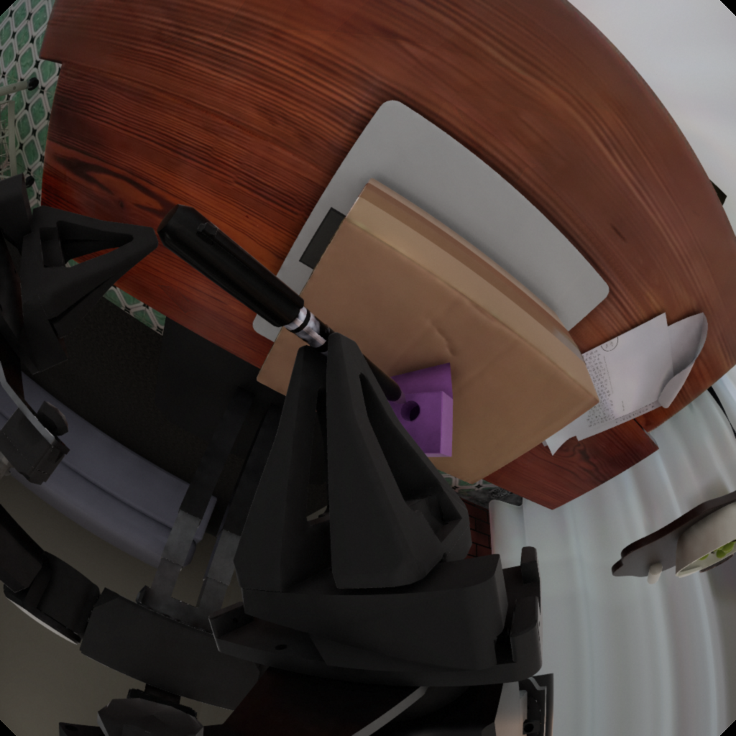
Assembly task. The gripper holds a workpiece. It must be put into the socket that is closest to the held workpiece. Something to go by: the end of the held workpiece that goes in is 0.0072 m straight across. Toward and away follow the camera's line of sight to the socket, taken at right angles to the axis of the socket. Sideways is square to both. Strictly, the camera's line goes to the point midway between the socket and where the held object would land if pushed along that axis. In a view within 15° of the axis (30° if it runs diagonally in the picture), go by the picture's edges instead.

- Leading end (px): (406, 403)
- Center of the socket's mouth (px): (410, 410)
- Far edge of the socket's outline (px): (401, 406)
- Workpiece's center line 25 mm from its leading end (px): (384, 386)
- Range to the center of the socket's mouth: 18.1 cm
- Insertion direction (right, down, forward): [0.50, 0.31, 0.81]
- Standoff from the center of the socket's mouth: 0.2 mm
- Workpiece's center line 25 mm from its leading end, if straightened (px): (383, 390)
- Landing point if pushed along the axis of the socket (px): (406, 403)

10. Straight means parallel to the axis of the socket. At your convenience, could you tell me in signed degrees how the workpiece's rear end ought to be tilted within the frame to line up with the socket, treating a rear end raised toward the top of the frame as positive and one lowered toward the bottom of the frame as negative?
-4°

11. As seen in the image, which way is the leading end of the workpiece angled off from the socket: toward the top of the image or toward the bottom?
bottom

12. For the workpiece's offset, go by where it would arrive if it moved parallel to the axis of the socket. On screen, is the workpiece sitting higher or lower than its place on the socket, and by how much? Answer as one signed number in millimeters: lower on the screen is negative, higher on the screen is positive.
+2.6 mm

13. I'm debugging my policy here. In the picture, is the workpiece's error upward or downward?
Upward

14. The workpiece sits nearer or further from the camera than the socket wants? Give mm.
Further, 4.2 mm.

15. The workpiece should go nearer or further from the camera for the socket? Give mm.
Nearer, 4.2 mm.
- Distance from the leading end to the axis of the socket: 4.9 mm
